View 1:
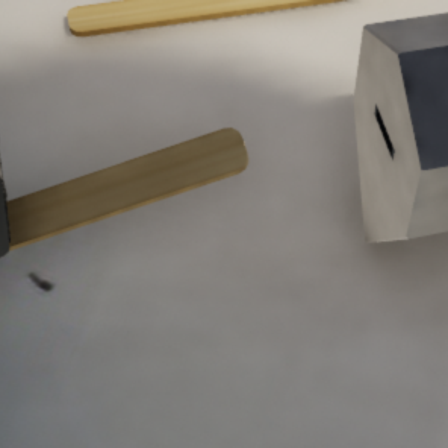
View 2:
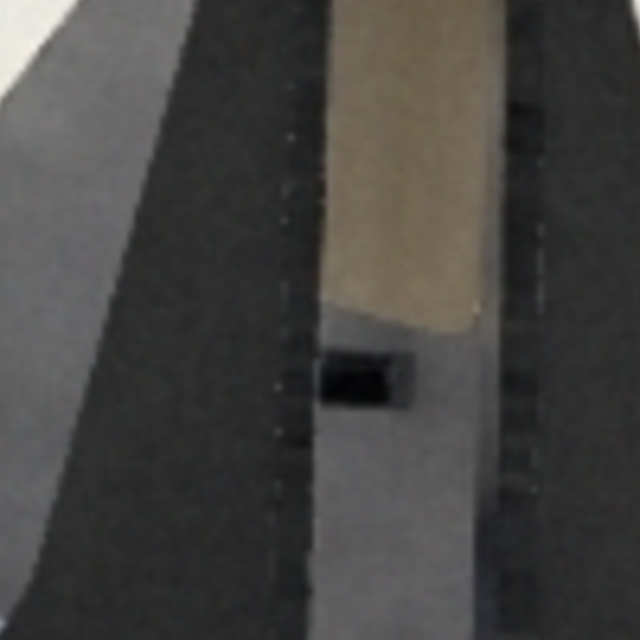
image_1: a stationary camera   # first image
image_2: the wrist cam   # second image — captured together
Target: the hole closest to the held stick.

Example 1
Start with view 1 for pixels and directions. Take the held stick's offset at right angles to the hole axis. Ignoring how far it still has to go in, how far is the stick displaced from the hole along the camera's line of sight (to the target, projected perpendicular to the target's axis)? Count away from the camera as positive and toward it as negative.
+3.7 mm
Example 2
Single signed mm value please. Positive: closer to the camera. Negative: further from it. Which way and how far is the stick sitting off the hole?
-3.7
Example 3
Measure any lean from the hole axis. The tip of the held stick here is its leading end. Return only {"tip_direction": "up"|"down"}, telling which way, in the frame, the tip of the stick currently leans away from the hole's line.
{"tip_direction": "up"}
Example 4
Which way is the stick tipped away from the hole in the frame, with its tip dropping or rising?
rising
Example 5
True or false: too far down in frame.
False
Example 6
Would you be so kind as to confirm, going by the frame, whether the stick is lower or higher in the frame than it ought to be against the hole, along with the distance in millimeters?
Higher, 1.6 mm
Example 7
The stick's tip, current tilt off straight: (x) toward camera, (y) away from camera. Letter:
x
